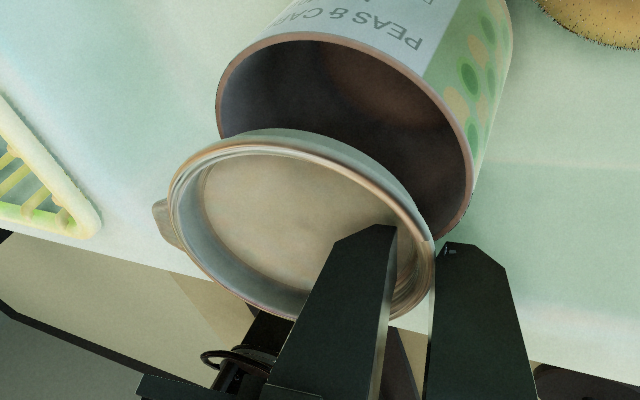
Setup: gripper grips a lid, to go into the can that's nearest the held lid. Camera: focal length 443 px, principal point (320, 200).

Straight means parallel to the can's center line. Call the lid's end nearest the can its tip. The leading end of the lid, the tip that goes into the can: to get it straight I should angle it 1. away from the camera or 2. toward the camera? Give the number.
2

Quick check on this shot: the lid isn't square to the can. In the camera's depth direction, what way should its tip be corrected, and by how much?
Toward the camera, 6.8°

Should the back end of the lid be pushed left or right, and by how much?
Left, 6.8°

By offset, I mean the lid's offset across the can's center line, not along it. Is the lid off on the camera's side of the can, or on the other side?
the other side
